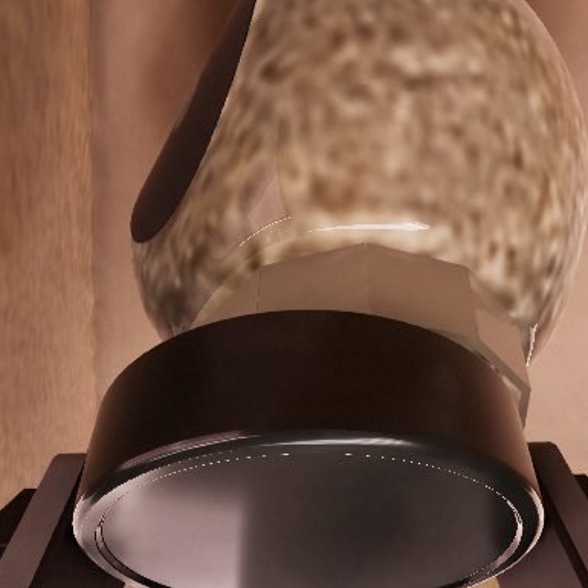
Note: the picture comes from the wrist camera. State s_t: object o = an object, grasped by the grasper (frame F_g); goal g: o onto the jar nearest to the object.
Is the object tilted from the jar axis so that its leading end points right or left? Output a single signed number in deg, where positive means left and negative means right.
2

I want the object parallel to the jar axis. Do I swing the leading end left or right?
right

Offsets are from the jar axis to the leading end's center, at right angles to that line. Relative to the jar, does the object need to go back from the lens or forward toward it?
Back from the lens, 3.5 mm.

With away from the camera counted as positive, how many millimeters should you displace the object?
3.5 mm

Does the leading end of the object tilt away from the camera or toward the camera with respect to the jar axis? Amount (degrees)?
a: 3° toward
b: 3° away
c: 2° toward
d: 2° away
b

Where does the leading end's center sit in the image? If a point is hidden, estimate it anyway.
(310, 464)

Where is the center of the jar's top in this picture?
(356, 438)

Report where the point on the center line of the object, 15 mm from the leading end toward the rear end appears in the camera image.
(311, 549)

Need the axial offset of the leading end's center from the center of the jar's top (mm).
7.0 mm

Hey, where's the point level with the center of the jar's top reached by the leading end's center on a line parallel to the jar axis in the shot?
(311, 428)

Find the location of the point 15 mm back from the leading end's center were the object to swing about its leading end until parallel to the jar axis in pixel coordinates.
(308, 551)

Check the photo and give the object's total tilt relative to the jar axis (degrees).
4°

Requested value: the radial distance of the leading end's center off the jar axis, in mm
8.6 mm
